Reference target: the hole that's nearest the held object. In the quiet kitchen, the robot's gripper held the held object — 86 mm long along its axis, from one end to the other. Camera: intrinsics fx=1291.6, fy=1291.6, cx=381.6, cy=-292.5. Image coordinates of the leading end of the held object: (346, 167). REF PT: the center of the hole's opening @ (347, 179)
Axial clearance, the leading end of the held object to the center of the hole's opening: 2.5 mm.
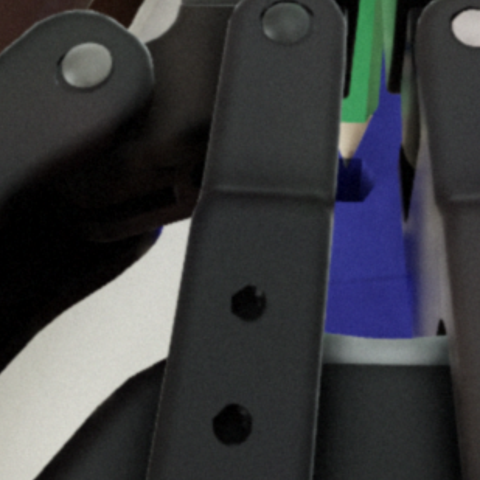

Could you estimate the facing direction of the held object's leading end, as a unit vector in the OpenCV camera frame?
[-0.07, 0.92, 0.38]
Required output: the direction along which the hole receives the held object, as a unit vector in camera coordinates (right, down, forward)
[-0.06, 0.85, 0.52]
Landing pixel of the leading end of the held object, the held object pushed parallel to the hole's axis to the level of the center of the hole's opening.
(345, 178)
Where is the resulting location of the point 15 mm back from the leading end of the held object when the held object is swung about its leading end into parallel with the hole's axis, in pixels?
(351, 97)
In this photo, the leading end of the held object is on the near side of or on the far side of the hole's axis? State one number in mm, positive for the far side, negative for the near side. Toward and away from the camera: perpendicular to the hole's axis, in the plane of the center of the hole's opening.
0.2
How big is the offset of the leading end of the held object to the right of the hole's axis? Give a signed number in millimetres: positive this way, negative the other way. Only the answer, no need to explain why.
-0.3
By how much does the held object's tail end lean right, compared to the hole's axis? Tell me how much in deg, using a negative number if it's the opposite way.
0
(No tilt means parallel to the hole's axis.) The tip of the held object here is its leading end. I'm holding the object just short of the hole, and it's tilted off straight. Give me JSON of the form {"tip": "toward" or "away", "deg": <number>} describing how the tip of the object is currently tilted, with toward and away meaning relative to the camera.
{"tip": "toward", "deg": 9}
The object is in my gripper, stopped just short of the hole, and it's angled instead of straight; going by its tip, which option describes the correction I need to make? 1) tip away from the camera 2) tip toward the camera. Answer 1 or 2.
1
